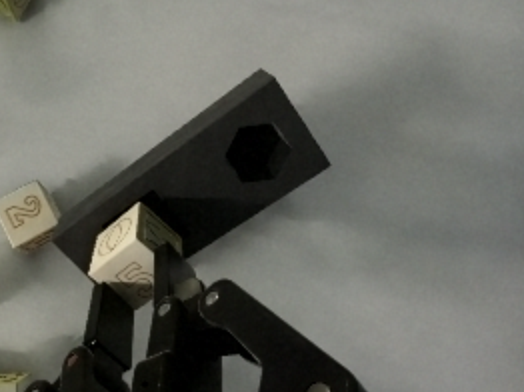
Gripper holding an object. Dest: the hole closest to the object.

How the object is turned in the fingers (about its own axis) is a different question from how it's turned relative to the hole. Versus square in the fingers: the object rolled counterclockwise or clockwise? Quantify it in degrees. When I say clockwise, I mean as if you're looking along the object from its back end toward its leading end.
7 degrees counterclockwise
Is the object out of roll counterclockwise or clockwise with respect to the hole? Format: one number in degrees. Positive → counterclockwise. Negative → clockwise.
6
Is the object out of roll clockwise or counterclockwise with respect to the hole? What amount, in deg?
6 degrees counterclockwise
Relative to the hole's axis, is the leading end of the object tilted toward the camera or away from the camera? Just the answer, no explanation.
Toward
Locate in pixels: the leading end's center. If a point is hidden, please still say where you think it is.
(139, 236)
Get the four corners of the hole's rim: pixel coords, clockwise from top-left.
(101, 226), (153, 188), (191, 234), (140, 268)
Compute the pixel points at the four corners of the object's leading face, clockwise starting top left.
(96, 236), (140, 200), (182, 237), (139, 270)
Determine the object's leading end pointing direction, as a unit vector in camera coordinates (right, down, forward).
[0.04, -0.49, 0.87]
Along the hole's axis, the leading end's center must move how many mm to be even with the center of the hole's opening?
3.1 mm
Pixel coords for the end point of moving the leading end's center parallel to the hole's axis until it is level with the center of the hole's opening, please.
(139, 233)
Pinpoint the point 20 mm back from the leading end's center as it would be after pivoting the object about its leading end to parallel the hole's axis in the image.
(139, 259)
